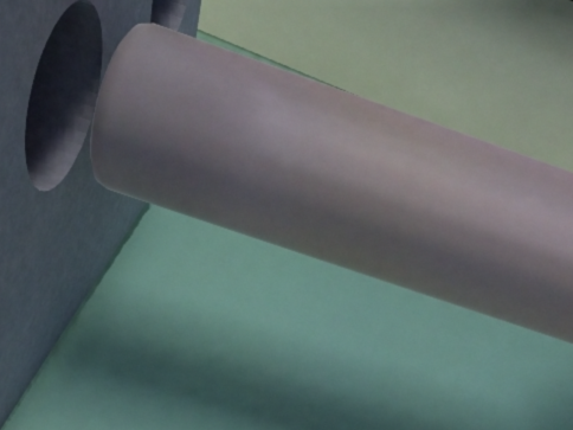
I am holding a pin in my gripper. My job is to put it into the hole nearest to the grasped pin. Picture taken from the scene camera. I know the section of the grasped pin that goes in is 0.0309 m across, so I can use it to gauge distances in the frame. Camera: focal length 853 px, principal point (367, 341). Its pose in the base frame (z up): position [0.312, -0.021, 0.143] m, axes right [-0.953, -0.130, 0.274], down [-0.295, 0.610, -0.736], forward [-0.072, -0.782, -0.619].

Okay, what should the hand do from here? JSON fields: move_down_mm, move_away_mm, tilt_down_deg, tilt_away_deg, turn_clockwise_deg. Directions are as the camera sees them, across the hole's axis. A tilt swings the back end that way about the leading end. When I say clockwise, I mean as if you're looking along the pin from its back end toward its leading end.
{"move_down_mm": 1.9, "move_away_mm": -4.1, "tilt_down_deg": -1, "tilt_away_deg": -1, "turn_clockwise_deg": 0}

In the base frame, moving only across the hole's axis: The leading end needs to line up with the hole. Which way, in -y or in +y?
+y

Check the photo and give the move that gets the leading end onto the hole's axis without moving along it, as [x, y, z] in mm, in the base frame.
[0.0, 4.5, 0.3]

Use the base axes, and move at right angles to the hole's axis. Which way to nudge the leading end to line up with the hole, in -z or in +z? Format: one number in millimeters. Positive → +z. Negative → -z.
0.3

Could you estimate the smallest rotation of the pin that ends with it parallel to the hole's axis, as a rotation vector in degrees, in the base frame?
[0, 1, -1]

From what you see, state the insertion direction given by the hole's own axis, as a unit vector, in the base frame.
[1.00, 0.00, 0.00]
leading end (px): (116, 103)
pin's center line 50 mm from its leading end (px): (377, 192)
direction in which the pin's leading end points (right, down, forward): [-0.95, -0.31, -0.09]
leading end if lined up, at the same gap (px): (107, 111)
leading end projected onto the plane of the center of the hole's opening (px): (76, 90)
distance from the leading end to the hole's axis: 4.5 mm
